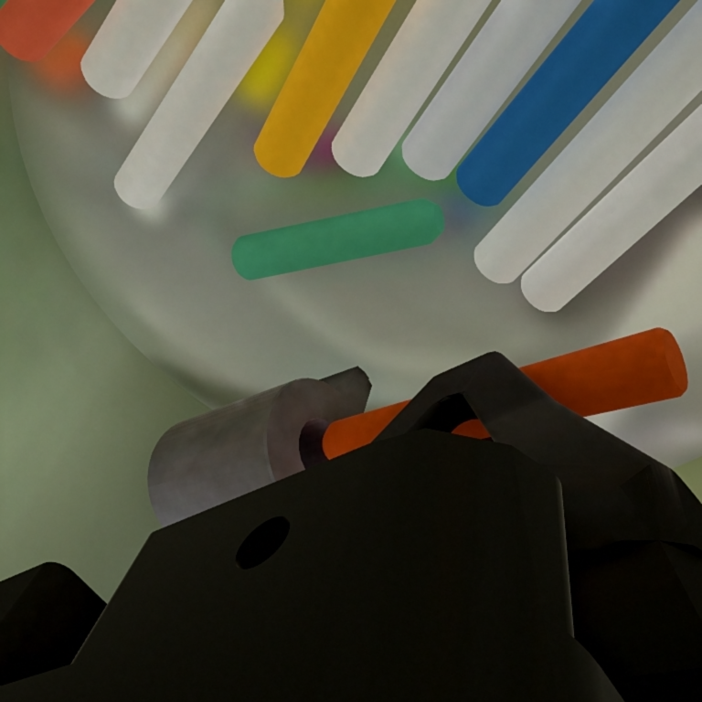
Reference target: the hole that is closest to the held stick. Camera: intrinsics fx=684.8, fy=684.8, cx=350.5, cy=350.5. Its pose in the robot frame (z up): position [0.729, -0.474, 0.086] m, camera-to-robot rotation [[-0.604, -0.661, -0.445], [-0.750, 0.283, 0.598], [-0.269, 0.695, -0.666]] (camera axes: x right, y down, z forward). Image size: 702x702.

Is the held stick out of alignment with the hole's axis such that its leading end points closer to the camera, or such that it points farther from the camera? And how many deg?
1° farther
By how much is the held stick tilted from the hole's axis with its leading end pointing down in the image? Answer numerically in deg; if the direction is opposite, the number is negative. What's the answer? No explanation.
-1
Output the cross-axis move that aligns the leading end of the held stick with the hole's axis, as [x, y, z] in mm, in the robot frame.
[1.3, 0.0, 1.9]
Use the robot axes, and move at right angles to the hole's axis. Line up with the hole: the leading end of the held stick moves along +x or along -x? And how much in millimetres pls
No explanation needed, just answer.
1.3 mm +x
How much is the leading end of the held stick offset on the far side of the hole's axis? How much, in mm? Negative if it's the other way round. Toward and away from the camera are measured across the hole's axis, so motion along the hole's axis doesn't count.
2.2
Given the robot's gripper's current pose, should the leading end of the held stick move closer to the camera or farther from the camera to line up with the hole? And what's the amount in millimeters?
2.2 mm closer
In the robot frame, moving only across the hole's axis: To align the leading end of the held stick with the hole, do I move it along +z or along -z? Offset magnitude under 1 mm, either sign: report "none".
+z
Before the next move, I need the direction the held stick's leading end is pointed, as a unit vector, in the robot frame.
[0.00, 1.00, -0.02]
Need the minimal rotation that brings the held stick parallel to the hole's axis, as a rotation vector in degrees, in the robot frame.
[1, 0, 0]
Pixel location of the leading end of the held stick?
x=333, y=446
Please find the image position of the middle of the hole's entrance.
x=322, y=450
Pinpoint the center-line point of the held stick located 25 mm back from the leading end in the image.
x=426, y=422
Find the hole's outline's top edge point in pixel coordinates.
x=314, y=418
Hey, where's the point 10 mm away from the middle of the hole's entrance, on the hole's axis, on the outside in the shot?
x=357, y=441
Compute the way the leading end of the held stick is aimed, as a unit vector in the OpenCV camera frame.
[-0.74, 0.27, 0.61]
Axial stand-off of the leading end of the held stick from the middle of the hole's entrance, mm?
1.3 mm
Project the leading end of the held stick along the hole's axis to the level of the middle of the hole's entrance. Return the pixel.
x=328, y=447
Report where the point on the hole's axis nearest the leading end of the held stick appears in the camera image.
x=326, y=449
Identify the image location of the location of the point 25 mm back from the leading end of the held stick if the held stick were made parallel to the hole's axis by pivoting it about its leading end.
x=427, y=420
